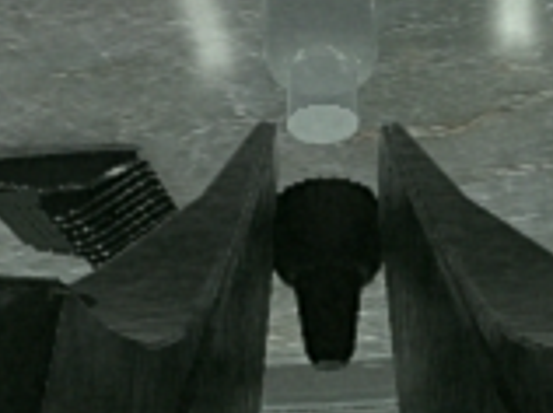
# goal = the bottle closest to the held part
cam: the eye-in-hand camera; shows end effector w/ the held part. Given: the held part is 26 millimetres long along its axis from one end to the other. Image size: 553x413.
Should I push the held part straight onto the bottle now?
Not yet. Move the held part 7.4 mm away from the camera. Then push it straight on.

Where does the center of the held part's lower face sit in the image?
(325, 201)

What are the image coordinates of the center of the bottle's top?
(322, 124)

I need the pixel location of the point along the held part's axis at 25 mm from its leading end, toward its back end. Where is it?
(330, 363)

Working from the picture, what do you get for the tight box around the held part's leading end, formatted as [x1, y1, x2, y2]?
[273, 176, 378, 225]

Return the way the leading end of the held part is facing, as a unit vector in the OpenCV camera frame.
[-0.02, -0.75, 0.66]

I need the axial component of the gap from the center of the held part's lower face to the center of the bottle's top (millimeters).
18.3 mm

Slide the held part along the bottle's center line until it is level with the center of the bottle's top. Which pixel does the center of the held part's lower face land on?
(323, 99)

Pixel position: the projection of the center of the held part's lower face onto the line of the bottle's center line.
(324, 224)

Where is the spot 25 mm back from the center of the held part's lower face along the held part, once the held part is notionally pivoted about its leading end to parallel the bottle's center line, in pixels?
(329, 362)
